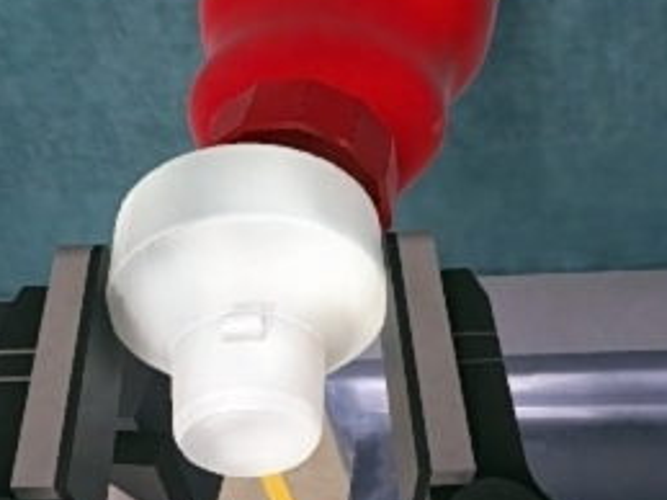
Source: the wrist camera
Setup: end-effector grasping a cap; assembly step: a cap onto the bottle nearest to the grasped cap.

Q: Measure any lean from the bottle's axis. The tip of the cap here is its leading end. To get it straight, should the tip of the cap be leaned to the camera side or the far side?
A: Lean it 4° to the far side.

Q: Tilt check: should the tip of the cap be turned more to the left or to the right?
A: right

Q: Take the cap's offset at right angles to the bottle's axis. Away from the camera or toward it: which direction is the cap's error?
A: Toward the camera.

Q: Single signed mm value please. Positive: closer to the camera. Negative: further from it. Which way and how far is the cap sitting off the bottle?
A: 3.3

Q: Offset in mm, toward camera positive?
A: 3.3 mm

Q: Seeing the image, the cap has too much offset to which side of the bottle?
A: The left

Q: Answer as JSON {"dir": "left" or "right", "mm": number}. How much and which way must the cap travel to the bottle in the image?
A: {"dir": "right", "mm": 5.0}
